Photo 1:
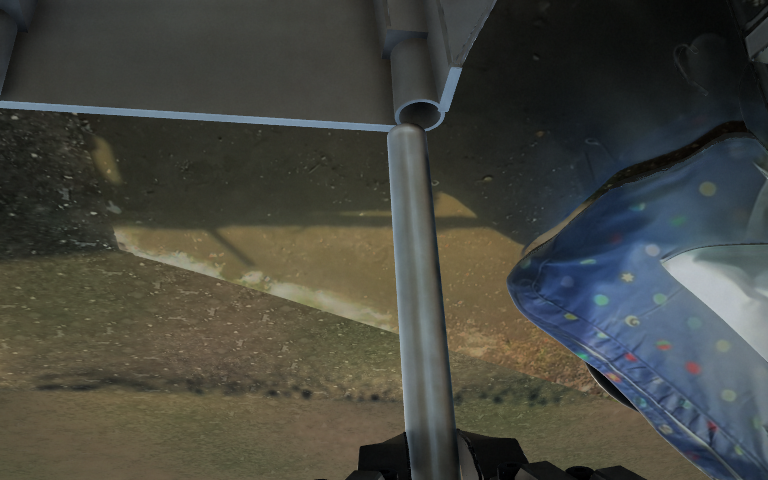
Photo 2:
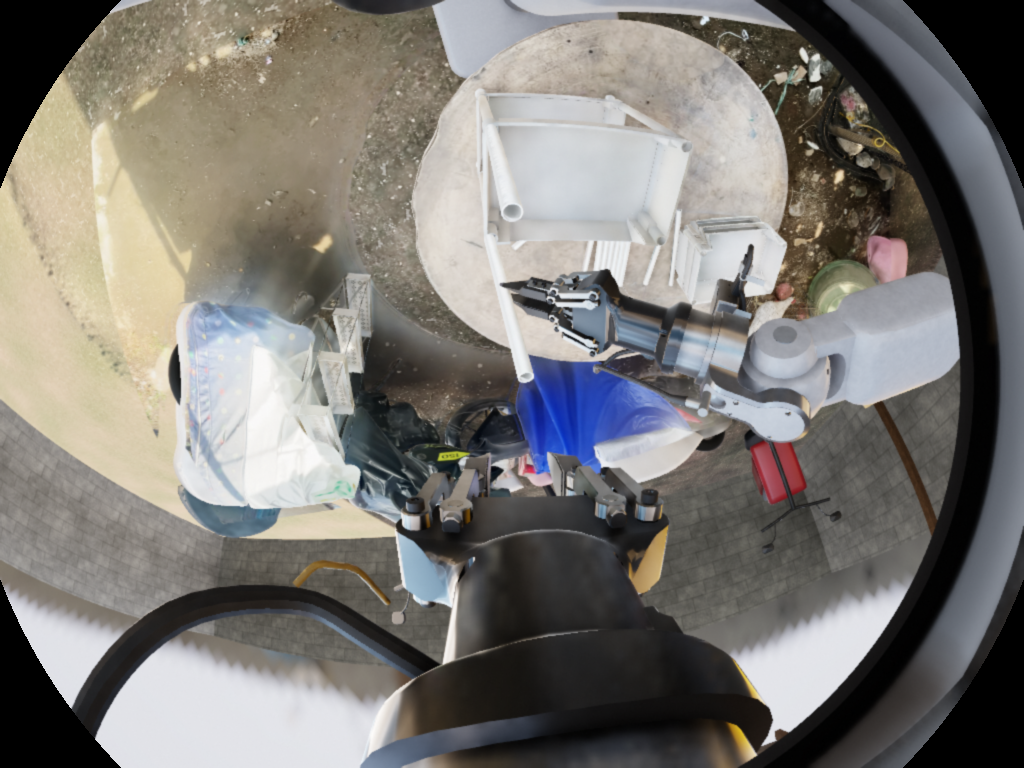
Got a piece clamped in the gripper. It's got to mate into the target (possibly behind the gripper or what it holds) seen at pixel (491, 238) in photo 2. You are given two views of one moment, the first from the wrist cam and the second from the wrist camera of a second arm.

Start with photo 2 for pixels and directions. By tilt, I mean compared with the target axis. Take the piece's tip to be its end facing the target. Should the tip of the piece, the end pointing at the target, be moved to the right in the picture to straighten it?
Yes
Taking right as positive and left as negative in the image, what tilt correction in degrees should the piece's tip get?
4°
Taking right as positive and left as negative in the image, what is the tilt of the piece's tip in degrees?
-4°
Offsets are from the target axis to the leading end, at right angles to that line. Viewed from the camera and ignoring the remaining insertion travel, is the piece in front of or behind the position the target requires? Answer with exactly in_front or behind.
in_front
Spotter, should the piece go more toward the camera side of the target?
No
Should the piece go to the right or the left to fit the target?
It should go to the right.
